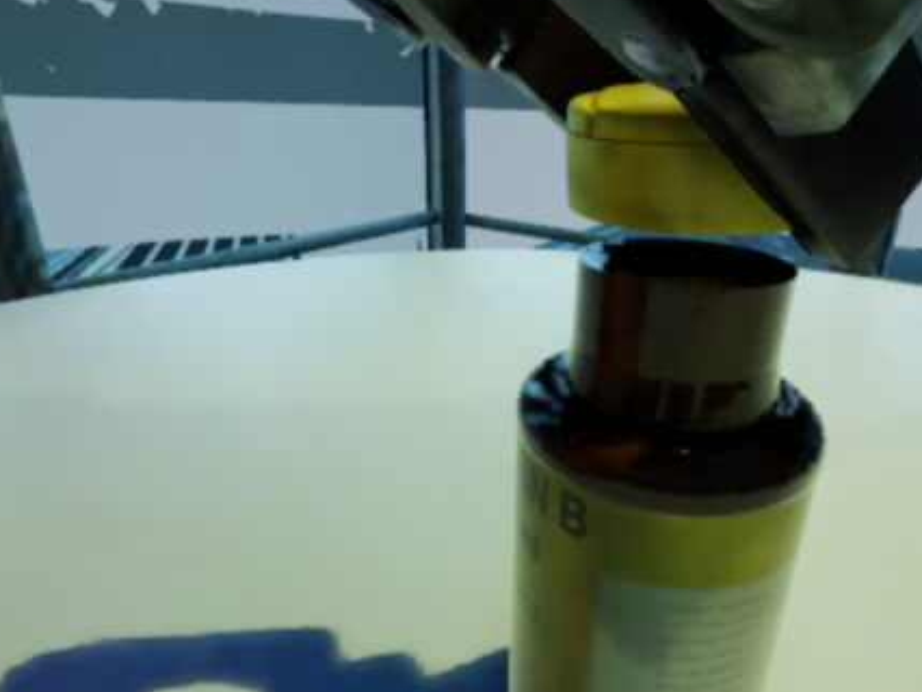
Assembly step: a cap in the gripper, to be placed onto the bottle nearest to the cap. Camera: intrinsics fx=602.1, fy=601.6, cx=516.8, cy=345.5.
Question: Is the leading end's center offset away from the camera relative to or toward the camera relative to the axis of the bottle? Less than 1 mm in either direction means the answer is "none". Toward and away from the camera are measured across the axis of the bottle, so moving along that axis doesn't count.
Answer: away

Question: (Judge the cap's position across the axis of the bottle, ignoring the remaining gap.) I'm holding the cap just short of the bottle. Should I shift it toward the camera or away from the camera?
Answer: I should shift it toward the camera.

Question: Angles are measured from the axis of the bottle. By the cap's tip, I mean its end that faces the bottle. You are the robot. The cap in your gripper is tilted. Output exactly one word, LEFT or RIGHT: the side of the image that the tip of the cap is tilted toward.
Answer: RIGHT

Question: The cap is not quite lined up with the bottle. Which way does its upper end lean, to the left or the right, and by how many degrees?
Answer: To the left, 2°

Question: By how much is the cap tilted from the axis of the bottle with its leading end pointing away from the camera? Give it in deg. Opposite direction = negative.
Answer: 5

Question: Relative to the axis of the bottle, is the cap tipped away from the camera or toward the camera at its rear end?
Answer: toward
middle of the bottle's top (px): [683, 259]
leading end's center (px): [692, 201]
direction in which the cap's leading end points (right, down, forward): [0.03, 0.90, 0.44]
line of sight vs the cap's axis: 77 deg
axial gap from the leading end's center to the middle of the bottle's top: 8 mm
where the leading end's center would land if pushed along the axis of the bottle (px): [686, 249]
